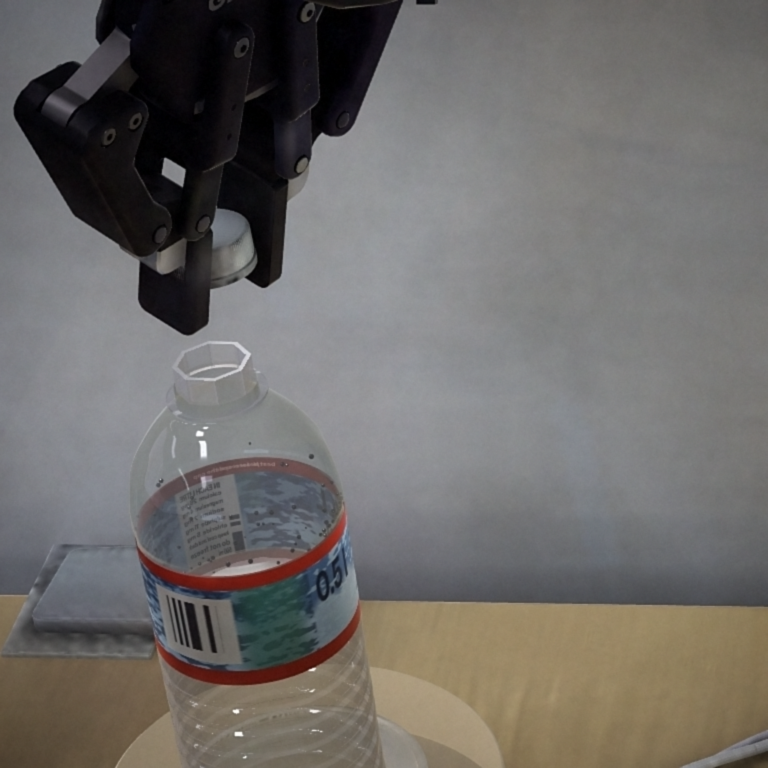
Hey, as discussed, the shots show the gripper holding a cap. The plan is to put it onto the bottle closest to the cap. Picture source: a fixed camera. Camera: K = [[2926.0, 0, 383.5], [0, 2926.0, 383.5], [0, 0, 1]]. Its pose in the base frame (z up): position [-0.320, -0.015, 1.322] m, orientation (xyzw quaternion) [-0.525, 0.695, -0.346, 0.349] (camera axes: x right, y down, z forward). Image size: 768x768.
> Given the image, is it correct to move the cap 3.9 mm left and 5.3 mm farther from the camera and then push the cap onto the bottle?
No. That move goes the wrong way. Move the cap 3.9 mm left and 5.3 mm closer to the camera. Then guide it straight on.
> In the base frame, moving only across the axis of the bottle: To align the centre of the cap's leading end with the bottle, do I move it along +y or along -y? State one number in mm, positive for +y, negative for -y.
4.3
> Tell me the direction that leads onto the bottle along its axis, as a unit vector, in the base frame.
[0.00, 0.00, -1.00]
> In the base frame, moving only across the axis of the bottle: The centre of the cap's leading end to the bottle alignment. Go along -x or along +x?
-x
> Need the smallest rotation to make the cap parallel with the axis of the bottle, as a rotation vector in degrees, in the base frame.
[0, -1, 0]
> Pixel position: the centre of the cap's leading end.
(208, 266)
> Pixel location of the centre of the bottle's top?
(211, 360)
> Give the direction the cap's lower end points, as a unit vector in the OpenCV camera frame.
[0.12, 0.85, 0.51]
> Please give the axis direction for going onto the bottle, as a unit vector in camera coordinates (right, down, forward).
[0.12, 0.85, 0.52]
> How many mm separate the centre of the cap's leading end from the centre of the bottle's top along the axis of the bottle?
28.2 mm
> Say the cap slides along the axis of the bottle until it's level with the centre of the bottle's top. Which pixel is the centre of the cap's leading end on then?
(223, 349)
